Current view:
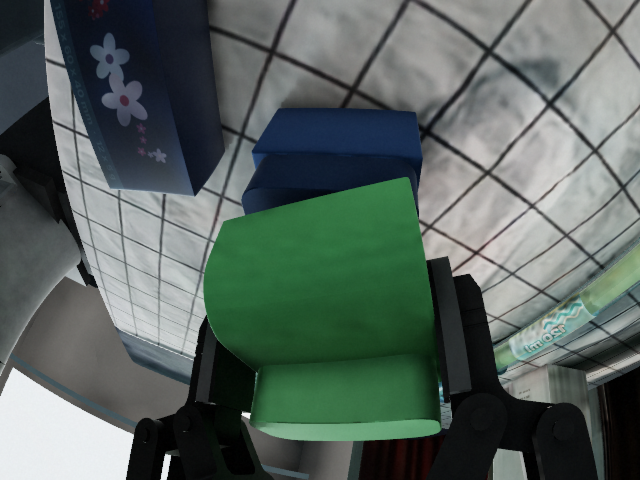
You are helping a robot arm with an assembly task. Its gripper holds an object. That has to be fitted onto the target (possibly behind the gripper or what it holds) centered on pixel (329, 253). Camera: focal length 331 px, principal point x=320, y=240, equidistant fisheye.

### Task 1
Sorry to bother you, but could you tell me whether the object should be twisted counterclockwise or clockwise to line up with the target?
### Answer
Clockwise
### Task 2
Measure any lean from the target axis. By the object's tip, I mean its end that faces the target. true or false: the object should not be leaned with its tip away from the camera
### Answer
true
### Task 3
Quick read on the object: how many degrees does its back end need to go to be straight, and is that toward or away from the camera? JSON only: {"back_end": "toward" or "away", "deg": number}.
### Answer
{"back_end": "away", "deg": 3}
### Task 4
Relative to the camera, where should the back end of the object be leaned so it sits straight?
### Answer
Away from the camera
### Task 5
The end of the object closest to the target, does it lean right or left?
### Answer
It leans left.
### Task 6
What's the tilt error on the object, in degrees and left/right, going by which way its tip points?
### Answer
5° left
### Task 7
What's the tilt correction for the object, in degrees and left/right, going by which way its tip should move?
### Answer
5° right
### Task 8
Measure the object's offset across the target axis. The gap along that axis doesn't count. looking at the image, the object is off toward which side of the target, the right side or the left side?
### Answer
the right side
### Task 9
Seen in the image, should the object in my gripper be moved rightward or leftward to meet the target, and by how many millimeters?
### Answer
Leftward, 3.8 mm
